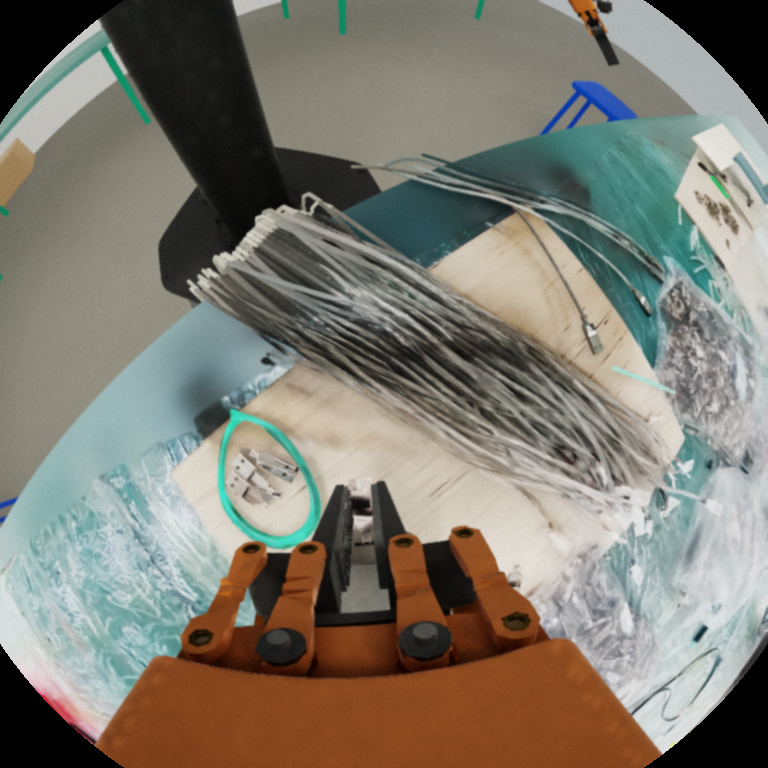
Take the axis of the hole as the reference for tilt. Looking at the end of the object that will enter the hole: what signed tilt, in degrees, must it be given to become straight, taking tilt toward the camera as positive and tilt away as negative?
-7°

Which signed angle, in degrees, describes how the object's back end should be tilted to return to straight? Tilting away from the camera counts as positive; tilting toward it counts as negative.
-7°

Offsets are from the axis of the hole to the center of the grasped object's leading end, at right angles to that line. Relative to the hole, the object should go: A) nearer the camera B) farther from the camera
B

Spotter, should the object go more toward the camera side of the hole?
No

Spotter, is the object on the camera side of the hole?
Yes
